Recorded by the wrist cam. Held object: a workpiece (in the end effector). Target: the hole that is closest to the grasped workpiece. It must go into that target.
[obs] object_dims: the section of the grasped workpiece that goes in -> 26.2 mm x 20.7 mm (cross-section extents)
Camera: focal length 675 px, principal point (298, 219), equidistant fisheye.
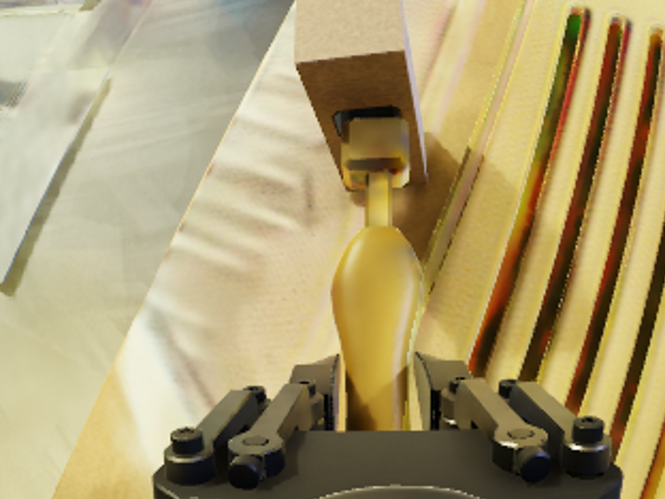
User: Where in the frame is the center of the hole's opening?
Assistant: (368, 122)
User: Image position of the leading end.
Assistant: (375, 127)
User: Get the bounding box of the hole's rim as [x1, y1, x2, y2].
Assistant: [332, 105, 403, 138]
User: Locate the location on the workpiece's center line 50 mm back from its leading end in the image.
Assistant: (379, 241)
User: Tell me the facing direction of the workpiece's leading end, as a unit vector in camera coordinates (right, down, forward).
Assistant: [0.02, -0.90, 0.45]
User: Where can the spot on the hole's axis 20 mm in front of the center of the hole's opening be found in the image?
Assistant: (370, 164)
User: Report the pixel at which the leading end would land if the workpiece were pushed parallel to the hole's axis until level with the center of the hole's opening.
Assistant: (374, 107)
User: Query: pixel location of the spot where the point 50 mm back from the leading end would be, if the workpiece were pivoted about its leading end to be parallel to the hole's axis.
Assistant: (379, 244)
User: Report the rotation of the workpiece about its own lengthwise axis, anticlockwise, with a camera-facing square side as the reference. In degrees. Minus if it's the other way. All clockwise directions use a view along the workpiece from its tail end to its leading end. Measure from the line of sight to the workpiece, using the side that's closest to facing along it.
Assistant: -0.1
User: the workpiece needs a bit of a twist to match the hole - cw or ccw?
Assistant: ccw
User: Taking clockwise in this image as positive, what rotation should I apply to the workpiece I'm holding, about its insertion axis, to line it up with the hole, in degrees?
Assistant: -6.8°
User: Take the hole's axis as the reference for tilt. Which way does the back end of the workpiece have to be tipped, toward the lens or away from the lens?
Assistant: Away from the lens
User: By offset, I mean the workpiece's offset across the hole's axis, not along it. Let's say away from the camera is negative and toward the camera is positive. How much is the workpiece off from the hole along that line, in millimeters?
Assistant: +11.4 mm
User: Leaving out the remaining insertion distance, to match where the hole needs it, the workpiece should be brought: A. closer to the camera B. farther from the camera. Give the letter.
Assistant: B
